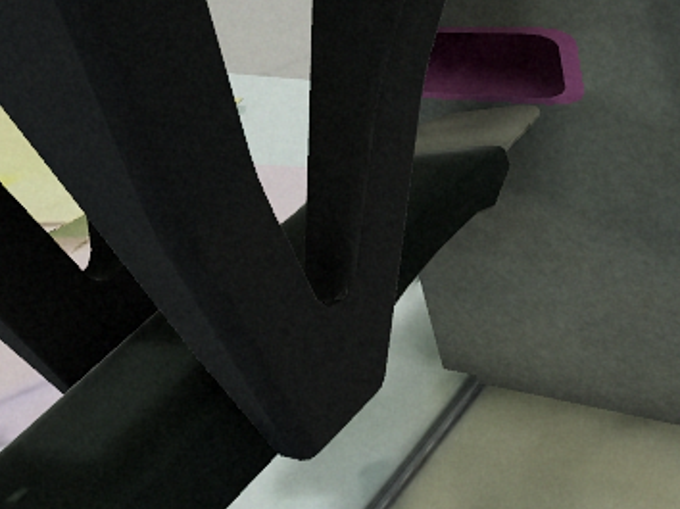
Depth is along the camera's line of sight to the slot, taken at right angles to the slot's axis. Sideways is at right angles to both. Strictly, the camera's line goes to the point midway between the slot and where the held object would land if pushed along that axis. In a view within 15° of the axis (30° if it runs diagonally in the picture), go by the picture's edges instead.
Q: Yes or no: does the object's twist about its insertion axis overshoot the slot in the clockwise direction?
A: No

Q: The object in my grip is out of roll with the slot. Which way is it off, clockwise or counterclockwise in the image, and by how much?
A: Counterclockwise, by 10°.

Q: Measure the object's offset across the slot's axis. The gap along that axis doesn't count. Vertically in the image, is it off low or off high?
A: Low

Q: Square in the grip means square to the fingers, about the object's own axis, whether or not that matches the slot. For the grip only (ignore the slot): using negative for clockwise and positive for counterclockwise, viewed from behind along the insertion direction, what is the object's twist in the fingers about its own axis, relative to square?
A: 6°
